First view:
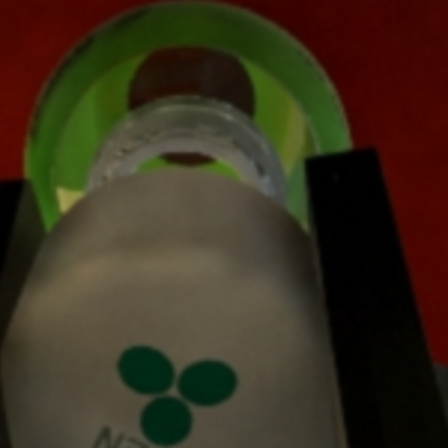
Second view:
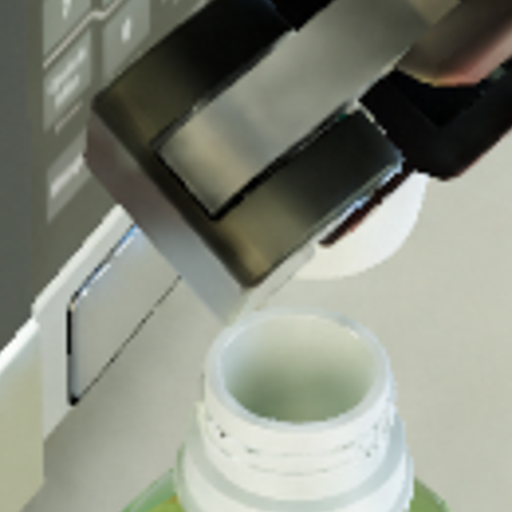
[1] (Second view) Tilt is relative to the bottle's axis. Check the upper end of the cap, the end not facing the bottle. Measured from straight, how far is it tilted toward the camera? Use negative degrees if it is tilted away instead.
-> 11°
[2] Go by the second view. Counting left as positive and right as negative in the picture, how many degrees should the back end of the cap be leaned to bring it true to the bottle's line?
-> 8°
